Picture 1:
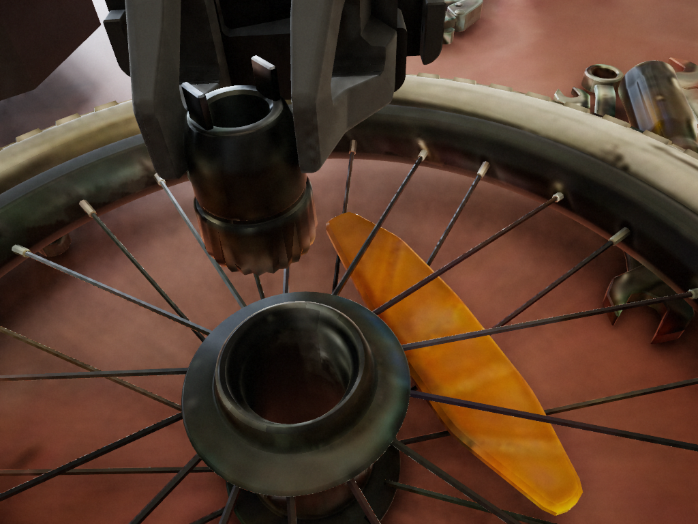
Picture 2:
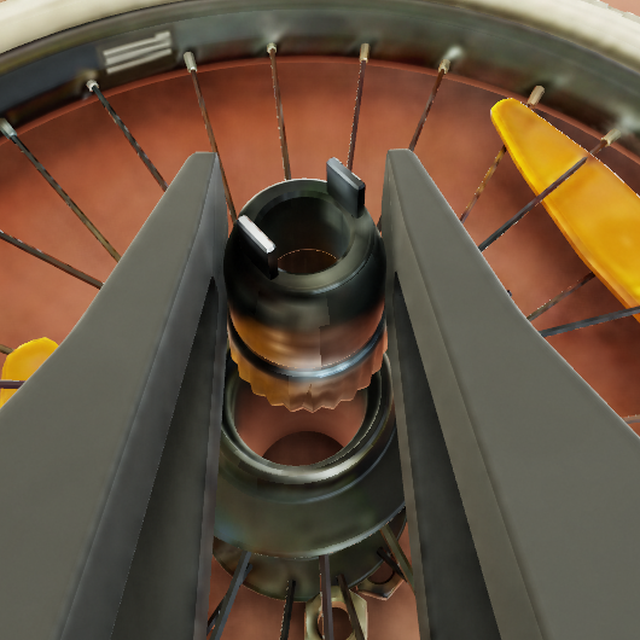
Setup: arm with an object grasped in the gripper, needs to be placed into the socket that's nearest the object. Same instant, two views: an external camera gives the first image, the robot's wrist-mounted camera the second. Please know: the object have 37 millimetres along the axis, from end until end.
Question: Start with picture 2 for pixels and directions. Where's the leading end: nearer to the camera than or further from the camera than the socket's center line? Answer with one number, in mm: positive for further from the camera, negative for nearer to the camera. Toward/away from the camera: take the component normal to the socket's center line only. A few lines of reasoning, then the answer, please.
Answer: Picture 2: leading end at (310, 344), socket at (297, 382)
Picture 1: leading end at (262, 239), socket at (292, 359)
Let g be the gap along the axis, d the offset away from picture 2's camera, and s the offset to the right in picture 2
s ≈ 2.5 mm
In picture 2 it looks 5.5 mm out along the axis: 0.4 g + 0.92 d - 0.02 s = 5.5
In picture 1 it looks 26.0 mm out along the axis: 0.56 g - 0.82 d + 0.13 s = 26.0
Solving: g = 33.4 mm, d = -8.5 mm
Final answer: -8.5
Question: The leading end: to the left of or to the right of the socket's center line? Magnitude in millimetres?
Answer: right, 2.5 mm
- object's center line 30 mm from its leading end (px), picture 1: (237, 113)
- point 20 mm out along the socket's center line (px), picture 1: (282, 309)
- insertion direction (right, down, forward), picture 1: [0.04, 0.69, 0.73]
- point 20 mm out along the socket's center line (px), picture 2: (294, 336)
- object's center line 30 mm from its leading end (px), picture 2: (303, 235)
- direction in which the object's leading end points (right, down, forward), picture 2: [-0.03, 0.63, 0.78]
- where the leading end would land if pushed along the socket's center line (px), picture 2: (313, 424)
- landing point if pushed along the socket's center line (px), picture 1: (282, 331)
